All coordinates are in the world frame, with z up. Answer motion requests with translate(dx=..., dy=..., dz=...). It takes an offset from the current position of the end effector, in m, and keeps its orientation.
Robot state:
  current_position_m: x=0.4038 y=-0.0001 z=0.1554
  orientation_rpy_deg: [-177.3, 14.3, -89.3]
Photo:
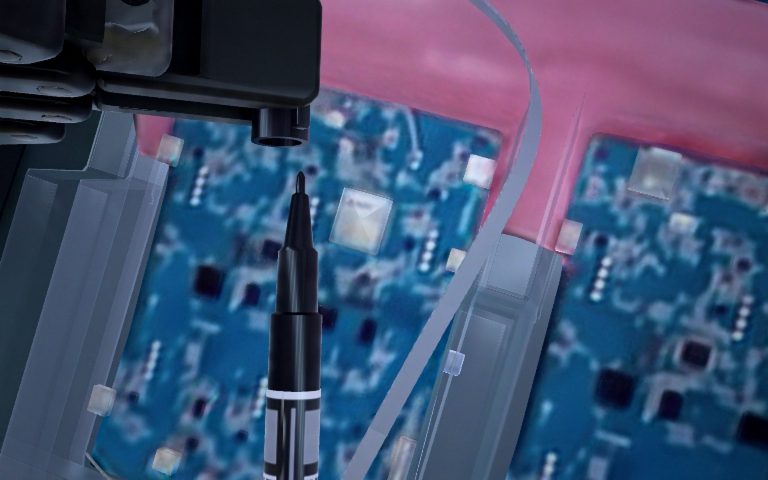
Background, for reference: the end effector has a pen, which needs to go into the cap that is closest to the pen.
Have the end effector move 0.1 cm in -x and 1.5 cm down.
translate(dx=-0.0010, dy=0.0000, dz=-0.0150)
